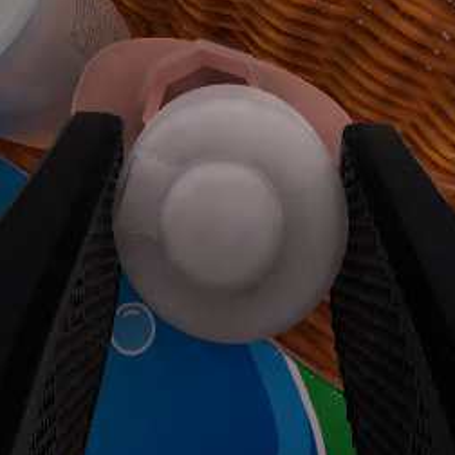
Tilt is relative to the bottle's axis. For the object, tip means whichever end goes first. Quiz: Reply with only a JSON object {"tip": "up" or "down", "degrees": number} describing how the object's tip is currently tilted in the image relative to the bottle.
{"tip": "up", "degrees": 14.2}
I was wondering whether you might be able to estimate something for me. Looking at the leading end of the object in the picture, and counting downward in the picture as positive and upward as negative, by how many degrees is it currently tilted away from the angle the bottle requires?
-14.2°
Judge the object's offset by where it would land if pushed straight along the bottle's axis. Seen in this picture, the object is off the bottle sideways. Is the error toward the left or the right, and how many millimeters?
Toward the right, 3 mm
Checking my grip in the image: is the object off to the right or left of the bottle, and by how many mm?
Right, 3 mm
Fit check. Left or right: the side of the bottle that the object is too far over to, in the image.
Right
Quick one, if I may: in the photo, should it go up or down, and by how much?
Up, 9 mm
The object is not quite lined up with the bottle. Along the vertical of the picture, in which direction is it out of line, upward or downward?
Downward
